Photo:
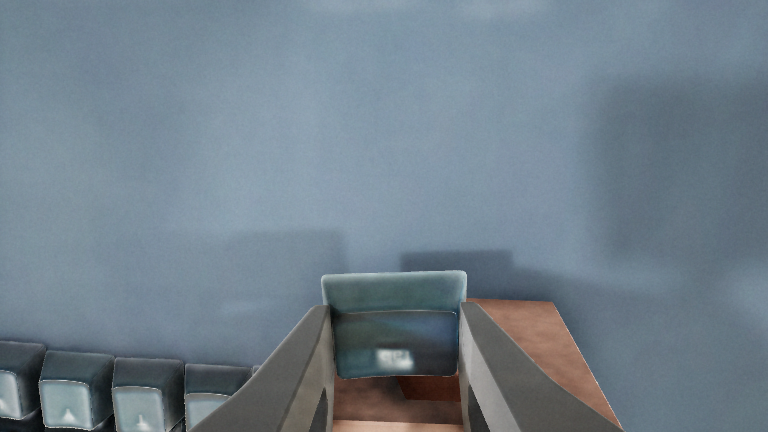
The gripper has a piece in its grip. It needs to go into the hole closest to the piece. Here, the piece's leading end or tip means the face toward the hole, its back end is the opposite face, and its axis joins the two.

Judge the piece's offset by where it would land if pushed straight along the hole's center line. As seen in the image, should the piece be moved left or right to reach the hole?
Right
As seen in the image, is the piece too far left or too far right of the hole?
Too far left
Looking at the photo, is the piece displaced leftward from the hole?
Yes
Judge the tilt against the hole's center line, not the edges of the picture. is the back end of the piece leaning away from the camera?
no
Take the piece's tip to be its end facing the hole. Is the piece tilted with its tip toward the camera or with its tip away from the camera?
It's tilted 3° with its tip away from the camera.
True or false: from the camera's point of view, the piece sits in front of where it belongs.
True
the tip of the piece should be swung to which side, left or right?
left
